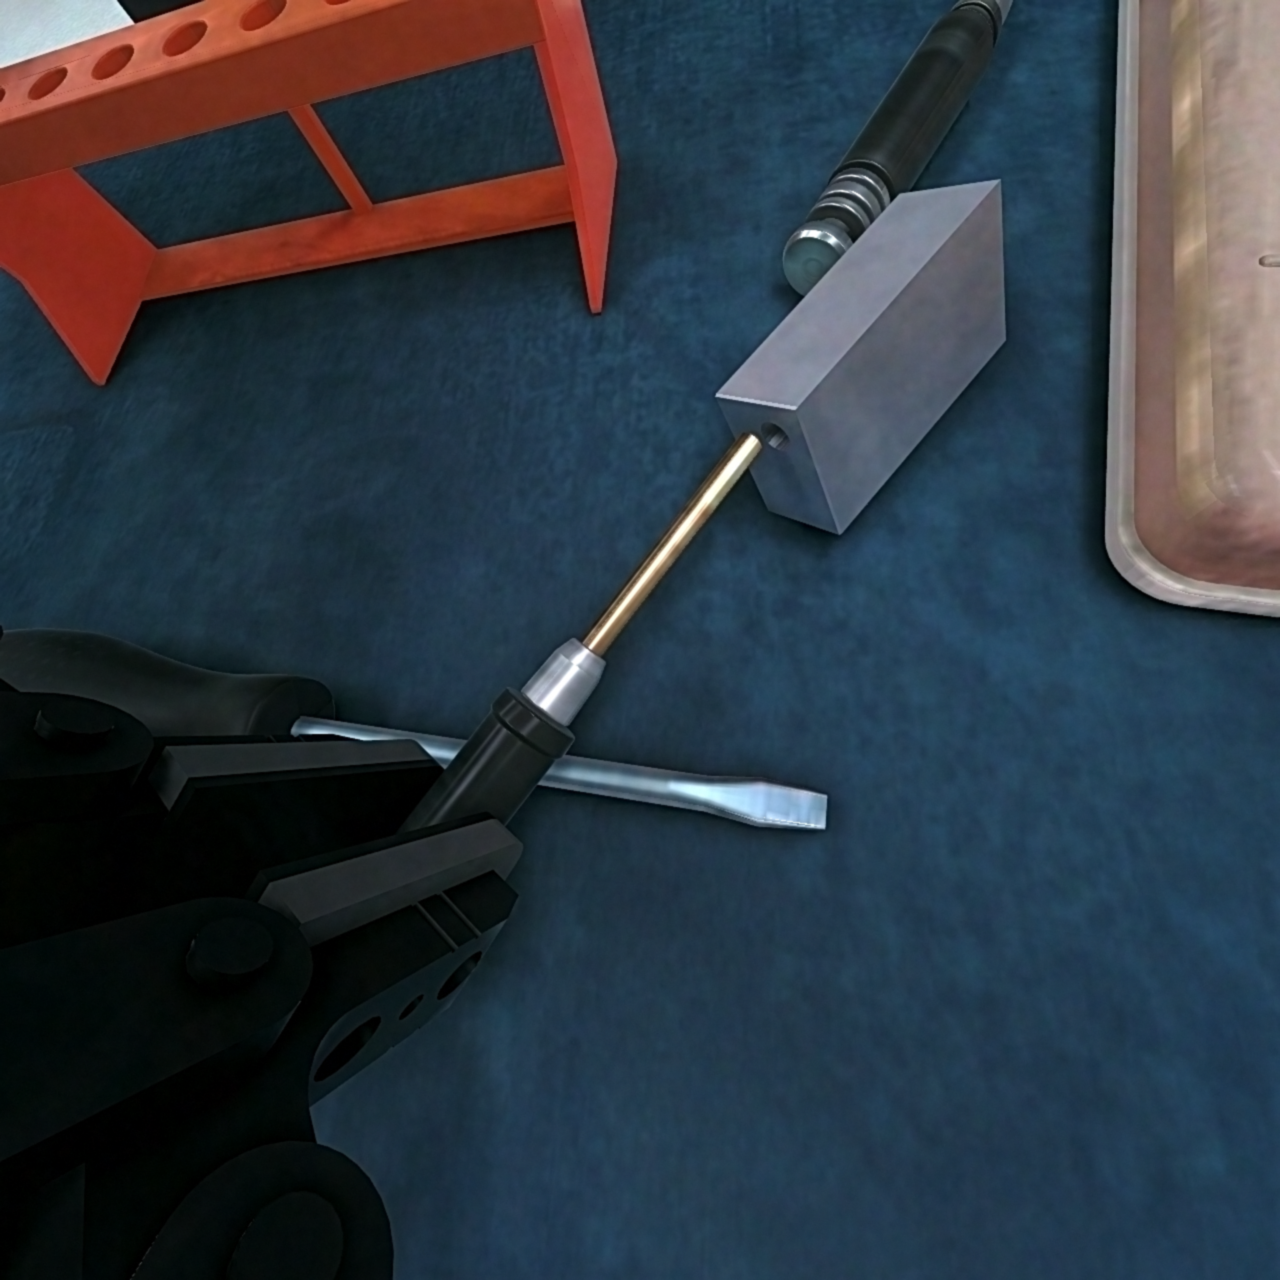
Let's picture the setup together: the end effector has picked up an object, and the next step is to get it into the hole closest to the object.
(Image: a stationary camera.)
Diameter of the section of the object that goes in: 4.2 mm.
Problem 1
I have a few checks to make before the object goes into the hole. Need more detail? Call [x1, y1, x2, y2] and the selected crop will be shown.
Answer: [610, 360, 870, 620]
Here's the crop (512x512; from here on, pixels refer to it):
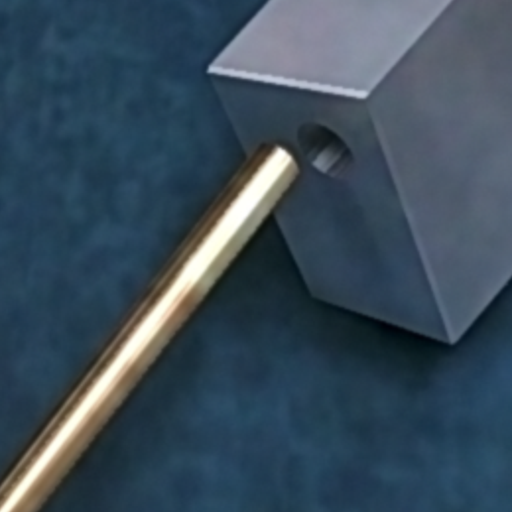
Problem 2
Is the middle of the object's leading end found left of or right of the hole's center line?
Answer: Left
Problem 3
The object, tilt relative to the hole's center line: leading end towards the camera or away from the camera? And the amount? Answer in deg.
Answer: Towards, 1°
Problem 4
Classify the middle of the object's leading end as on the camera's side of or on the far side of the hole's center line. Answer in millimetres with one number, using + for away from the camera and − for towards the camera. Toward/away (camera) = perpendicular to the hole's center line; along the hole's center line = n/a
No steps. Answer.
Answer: -2
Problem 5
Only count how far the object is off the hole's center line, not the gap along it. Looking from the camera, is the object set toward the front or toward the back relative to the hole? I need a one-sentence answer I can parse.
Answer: It is set toward the front.
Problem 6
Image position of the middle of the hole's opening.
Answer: (326, 151)
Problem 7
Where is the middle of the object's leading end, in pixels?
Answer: (285, 152)
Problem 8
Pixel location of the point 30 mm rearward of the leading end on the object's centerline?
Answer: (67, 432)
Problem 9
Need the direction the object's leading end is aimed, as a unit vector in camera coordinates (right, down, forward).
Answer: [0.61, -0.79, 0.09]
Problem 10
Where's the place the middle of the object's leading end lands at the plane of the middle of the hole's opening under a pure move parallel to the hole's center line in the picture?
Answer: (314, 119)
